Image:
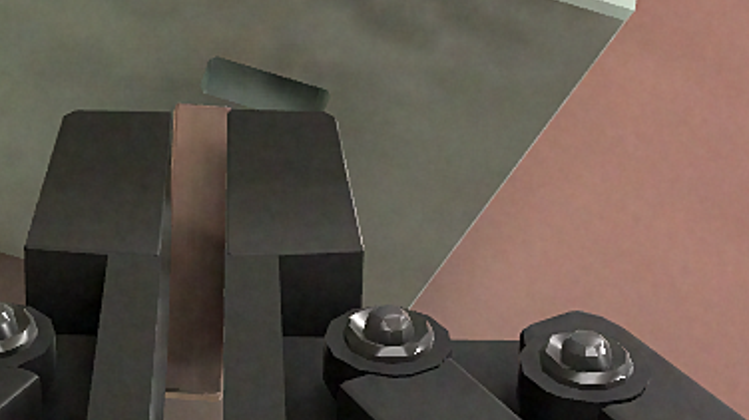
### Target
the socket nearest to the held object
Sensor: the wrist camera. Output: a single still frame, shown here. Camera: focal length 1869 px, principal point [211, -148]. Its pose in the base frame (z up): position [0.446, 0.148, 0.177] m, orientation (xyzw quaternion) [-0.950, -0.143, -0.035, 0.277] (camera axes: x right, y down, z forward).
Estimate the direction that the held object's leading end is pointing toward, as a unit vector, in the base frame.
[-0.21, 0.98, -0.06]

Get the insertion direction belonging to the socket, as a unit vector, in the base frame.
[0.00, 1.00, 0.00]

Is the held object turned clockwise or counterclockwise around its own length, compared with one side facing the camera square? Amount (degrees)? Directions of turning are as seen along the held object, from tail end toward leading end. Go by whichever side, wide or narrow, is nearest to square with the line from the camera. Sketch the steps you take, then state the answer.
Across its leading end, its midline runs from [174, 106] to [231, 111]
Square to the camera, that would run from [174, 107] to [231, 109]
So it's rolled about 5° clockwise
Final answer: clockwise, 5°

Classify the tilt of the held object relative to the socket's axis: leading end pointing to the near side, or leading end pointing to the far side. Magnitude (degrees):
far side, 3°

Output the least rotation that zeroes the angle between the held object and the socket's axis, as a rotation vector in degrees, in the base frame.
[4, 0, -12]

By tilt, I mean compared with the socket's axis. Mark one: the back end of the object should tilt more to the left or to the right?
left

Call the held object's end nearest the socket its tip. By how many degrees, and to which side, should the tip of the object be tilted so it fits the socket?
12° to the right

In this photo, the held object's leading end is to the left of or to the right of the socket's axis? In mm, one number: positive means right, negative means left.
-4.0

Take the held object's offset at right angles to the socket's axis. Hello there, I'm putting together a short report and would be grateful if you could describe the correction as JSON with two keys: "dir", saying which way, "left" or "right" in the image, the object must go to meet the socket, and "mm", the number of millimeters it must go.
{"dir": "right", "mm": 4.0}

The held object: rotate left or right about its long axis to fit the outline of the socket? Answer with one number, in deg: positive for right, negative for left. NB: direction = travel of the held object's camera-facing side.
2

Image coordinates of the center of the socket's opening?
[264, 91]

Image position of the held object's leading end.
[203, 108]

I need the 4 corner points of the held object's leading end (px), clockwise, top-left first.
[175, 101], [232, 106], [230, 115], [173, 110]

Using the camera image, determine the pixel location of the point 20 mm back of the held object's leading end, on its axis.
[191, 374]

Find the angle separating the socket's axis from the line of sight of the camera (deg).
64°

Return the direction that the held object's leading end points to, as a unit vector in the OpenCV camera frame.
[0.04, -0.81, 0.58]

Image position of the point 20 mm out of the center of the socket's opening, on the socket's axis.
[194, 347]

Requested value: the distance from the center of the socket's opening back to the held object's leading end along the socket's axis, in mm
2.5 mm

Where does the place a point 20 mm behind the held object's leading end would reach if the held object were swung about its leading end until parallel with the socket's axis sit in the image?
[127, 367]

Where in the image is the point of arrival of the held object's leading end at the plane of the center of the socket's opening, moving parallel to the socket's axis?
[211, 78]
